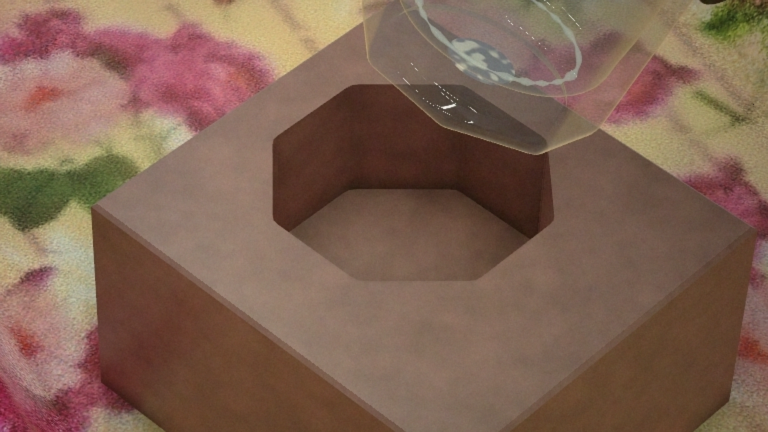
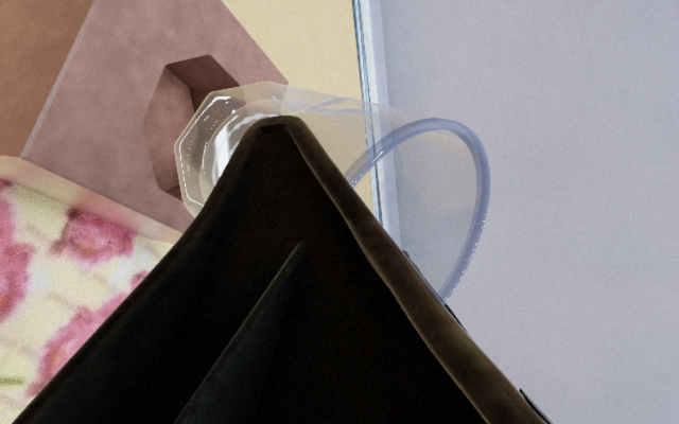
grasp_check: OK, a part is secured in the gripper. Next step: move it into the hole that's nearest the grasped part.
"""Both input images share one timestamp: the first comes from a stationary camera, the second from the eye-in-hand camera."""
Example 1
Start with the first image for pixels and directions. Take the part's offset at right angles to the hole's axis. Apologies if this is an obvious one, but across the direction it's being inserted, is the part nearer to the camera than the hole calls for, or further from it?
further
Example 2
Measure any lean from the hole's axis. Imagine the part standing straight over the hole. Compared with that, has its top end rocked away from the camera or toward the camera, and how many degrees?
Away from the camera, 11 degrees.
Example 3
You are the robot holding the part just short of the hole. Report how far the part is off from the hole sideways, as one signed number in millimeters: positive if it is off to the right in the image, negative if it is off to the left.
+10.7 mm
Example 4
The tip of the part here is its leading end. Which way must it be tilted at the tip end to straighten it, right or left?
right
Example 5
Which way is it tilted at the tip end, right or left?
left
